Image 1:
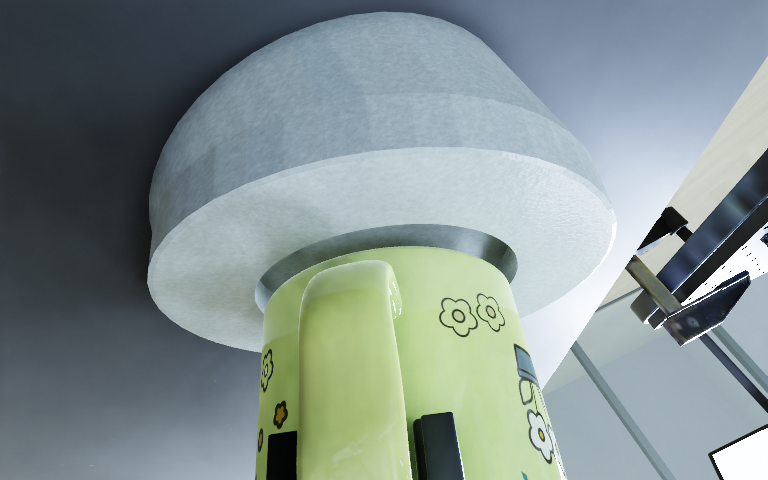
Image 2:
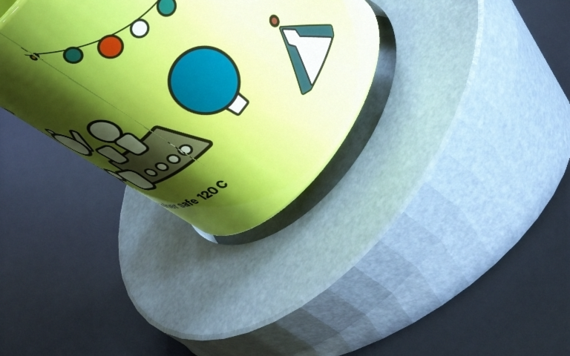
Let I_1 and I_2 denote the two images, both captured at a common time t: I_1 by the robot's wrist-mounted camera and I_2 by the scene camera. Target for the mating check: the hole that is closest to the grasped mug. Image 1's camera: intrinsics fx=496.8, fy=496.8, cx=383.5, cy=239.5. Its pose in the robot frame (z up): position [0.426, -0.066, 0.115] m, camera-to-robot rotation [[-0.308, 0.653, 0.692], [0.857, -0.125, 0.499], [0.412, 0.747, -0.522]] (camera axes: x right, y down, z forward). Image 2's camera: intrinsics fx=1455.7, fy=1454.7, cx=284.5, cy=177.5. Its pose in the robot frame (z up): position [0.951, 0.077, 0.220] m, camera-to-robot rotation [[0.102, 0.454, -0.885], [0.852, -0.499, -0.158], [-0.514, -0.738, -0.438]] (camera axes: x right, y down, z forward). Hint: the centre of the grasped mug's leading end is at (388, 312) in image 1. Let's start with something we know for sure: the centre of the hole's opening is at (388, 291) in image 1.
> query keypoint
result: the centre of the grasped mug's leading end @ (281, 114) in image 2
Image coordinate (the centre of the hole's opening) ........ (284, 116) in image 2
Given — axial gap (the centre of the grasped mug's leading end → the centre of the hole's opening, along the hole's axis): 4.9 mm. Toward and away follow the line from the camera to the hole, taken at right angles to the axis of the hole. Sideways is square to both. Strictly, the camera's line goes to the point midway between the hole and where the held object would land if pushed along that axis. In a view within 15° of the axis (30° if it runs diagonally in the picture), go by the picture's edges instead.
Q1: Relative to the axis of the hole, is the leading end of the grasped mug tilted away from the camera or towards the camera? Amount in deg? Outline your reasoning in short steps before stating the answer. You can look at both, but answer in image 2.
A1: If it were straight, the grasped mug would be seen about 58° from end-on
It's seen about 63° from end-on
Its back end leans 63 - 58 = 5° away from the camera, so its leading end points towards the camera
So: 5° towards
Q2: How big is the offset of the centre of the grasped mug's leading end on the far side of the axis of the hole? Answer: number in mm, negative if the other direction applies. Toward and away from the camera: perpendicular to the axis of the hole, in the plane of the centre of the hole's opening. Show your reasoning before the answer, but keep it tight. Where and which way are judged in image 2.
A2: Image 2: leading end at (281, 114), hole at (284, 116)
Image 1: leading end at (388, 312), hole at (388, 291)
Let g be the gap along the axis, d the offset away from image 2's camera, and s the offset downward in image 2
s ≈ 0.0 mm
In image 2 it looks 1.1 mm out along the axis: 0.85 g + 0.53 d = 1.1
In image 1 it looks 6.8 mm out along the axis: 0.92 g - 0.39 d - 0.05 s = 6.8
Solving: g = 4.9 mm, d = -5.8 mm
So: -5.8
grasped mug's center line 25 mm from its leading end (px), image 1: (396, 383)
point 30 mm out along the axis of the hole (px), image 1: (400, 380)
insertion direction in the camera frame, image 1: [-0.12, -0.87, 0.48]
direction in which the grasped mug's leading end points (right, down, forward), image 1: [-0.10, -0.82, 0.56]
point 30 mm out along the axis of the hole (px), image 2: (214, 63)
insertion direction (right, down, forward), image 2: [0.68, 0.49, 0.55]
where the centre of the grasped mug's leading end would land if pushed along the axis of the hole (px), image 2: (292, 123)
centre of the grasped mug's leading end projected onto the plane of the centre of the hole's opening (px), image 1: (386, 298)
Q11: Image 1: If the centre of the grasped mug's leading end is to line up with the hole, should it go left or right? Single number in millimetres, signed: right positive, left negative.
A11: 0.8
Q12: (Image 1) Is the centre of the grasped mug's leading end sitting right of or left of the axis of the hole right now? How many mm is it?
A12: 0.8 mm left
